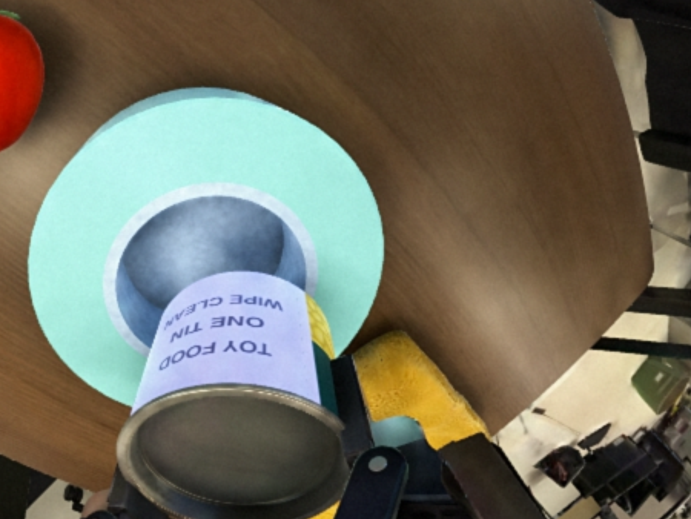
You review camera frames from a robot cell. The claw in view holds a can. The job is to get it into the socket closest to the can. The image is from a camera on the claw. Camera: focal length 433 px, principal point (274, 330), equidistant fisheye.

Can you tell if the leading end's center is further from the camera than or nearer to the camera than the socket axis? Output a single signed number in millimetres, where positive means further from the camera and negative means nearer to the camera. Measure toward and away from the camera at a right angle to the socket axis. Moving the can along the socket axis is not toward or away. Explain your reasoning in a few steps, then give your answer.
Leading end at (244, 347), socket at (213, 288)
Gap along the axis ≈ 7.9 mm
Pushed straight in, it lands at (240, 335)
Its miss has a component of 51.7 px further from the camera
Scale that way ≈ 2.27 px/mm
Offset = 51.7 / 2.27 = 22.8 mm
So: +22.8

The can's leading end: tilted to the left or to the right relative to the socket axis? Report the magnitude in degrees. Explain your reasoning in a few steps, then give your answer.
Leading end at (244, 347)
50 mm back along its center line: (237, 457)
If it were straight, that would be at (276, 455)
The difference has a component of 37.8 px to the left
At about 3.56 px/mm, that's 37.8 / 3.56 = 10.6 mm
Its back end leans asin(10.6 / 50) = 12° that way, so its leading end points to the right
So: right, 12°

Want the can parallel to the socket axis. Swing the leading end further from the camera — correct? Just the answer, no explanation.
no

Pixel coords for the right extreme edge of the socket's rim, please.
(305, 264)

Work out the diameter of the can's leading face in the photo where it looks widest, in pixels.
173 px

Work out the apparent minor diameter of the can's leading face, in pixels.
137 px

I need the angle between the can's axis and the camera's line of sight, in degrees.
38°

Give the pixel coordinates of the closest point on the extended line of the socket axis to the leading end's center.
(215, 300)
